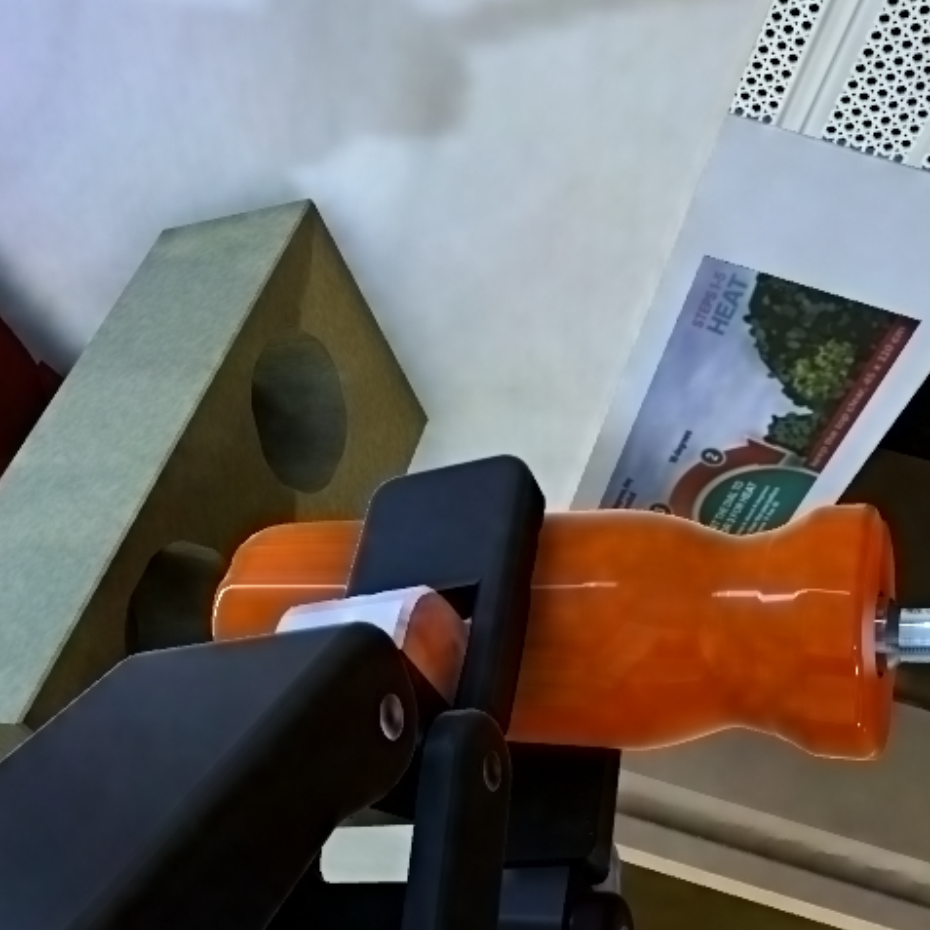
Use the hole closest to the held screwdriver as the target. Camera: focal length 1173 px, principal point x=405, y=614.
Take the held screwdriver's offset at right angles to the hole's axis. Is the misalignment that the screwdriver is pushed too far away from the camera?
No
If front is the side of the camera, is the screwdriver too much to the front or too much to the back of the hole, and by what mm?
Too much to the front, 8.1 mm.
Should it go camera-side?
No.
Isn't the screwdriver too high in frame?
Yes
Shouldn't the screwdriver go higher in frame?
No
